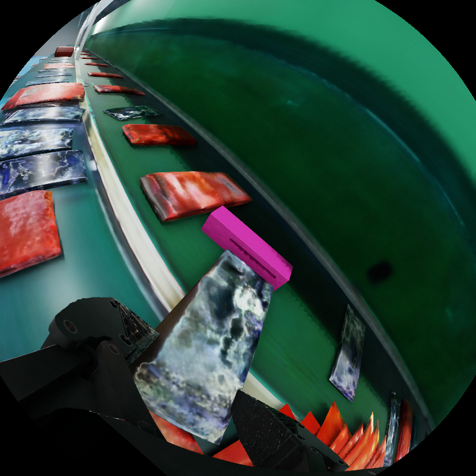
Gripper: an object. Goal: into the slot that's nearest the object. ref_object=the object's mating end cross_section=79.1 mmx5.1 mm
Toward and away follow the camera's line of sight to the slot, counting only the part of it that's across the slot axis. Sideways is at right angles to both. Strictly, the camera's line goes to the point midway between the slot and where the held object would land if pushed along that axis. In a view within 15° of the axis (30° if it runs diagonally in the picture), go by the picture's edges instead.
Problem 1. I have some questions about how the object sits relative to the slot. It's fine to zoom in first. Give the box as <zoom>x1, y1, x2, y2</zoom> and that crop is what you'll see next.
<zoom>90, 210, 340, 460</zoom>
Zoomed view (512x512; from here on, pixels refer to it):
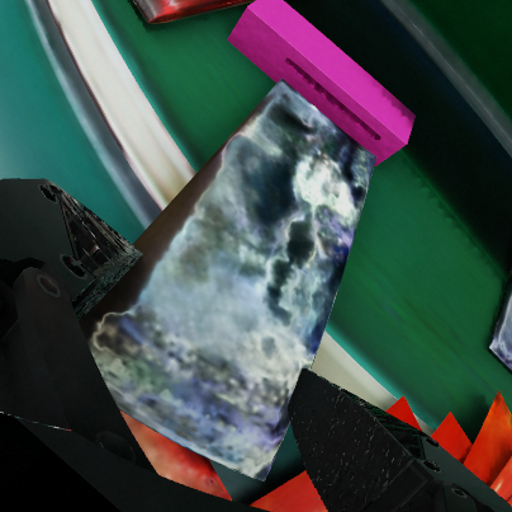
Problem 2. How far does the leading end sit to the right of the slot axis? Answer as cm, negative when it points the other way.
0.43
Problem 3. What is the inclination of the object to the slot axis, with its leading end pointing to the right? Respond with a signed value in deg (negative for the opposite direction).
-2
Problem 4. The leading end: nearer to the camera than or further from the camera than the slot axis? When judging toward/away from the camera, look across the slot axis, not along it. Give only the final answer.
Further
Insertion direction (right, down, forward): [0.40, -0.45, 0.80]
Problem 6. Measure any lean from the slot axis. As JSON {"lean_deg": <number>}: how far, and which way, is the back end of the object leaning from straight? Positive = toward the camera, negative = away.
{"lean_deg": 9}
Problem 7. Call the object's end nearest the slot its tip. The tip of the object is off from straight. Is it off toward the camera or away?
away
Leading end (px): (329, 119)
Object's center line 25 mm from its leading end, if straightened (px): (314, 143)
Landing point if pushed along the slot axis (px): (334, 111)
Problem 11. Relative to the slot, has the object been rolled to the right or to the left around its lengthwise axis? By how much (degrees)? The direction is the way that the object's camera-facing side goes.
0°
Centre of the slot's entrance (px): (333, 100)
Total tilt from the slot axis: 10°
